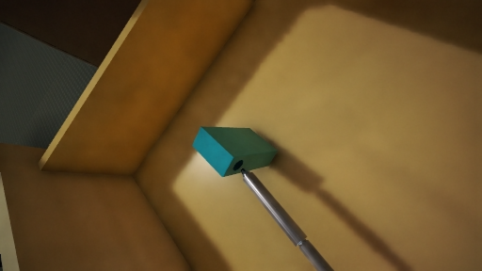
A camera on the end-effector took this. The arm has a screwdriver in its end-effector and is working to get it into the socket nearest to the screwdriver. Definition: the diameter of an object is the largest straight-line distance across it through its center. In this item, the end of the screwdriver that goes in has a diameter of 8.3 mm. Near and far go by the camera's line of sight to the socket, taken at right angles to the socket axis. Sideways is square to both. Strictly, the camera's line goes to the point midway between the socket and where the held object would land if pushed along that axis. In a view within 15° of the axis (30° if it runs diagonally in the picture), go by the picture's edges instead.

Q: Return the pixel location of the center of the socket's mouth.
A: (238, 165)
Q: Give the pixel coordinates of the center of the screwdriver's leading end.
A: (241, 168)
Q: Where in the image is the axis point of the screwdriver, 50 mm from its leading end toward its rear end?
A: (294, 233)
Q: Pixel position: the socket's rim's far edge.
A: (240, 167)
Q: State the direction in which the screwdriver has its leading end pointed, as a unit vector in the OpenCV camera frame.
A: [-0.58, -0.61, 0.54]
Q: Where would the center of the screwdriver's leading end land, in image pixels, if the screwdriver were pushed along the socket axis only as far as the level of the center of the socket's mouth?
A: (238, 165)
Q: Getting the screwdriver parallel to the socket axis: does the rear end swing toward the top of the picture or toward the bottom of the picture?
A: Up
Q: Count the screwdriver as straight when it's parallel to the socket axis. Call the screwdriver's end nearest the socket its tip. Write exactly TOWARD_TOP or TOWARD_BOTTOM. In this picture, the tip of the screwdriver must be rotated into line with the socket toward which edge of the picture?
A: TOWARD_BOTTOM
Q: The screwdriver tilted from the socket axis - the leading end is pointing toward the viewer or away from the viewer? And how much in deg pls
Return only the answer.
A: Away, 3 deg
